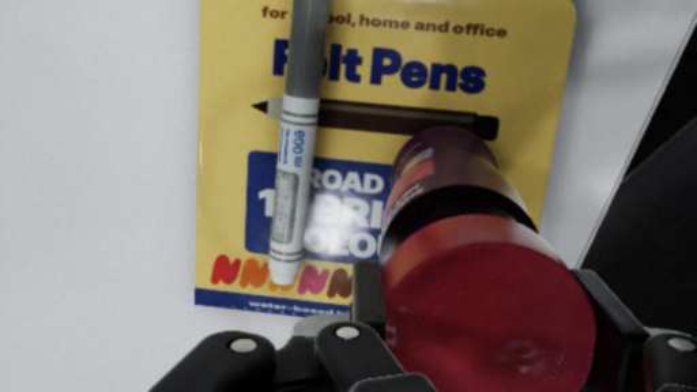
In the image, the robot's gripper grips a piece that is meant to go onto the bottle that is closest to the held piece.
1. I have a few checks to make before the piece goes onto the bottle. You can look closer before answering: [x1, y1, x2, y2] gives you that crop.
[330, 82, 640, 392]
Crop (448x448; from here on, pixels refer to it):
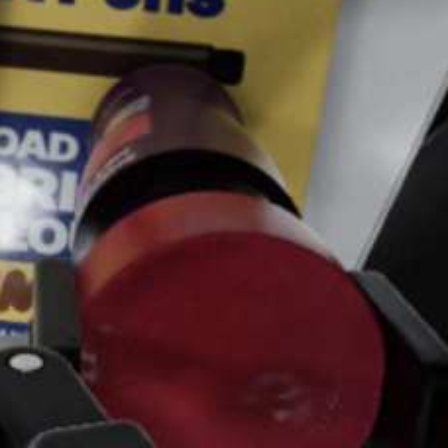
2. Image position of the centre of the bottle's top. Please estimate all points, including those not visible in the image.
(193, 284)
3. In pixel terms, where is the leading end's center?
(205, 327)
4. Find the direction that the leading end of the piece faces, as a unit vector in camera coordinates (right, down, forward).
[0.03, -0.27, 0.96]
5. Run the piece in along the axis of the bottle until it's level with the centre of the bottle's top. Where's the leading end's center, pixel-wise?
(193, 268)
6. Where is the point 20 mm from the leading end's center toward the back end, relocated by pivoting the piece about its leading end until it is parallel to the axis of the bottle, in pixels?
(217, 387)
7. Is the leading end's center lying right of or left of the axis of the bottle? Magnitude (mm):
Right, 0.6 mm
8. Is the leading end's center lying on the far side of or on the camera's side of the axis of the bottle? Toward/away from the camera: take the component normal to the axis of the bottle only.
Camera's side
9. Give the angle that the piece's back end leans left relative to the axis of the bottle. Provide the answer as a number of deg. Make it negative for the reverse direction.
-4
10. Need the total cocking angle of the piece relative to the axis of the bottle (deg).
4°
